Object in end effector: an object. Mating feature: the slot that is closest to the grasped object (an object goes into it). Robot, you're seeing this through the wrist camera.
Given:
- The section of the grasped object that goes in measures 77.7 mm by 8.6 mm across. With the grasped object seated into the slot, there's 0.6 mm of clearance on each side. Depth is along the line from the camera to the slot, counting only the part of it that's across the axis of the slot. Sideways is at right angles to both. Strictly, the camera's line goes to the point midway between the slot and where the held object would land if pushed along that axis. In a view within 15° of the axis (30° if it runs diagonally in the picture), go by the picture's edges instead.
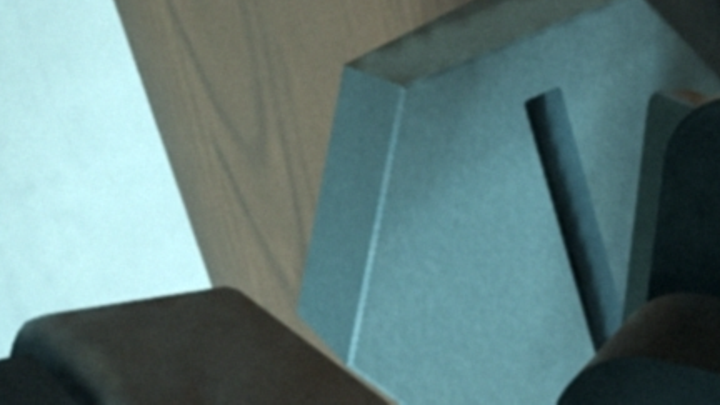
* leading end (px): (645, 264)
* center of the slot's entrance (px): (585, 249)
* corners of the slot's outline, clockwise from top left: (523, 101), (560, 85), (642, 383), (609, 401)
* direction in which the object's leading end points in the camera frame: [-0.34, -0.20, 0.92]
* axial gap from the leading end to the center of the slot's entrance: 26 mm
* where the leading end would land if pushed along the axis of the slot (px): (583, 234)
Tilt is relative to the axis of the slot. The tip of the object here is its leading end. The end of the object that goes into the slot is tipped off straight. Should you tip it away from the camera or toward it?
toward
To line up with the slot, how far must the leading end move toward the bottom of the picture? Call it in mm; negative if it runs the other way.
3
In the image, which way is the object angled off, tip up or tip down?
Tip up
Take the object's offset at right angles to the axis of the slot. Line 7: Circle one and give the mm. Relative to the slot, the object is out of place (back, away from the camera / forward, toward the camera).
Forward, toward the camera, 2 mm
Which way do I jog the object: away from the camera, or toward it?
away
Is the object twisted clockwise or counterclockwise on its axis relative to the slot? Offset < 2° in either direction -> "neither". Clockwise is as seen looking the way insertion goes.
clockwise
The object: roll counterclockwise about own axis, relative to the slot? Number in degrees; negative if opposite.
-22
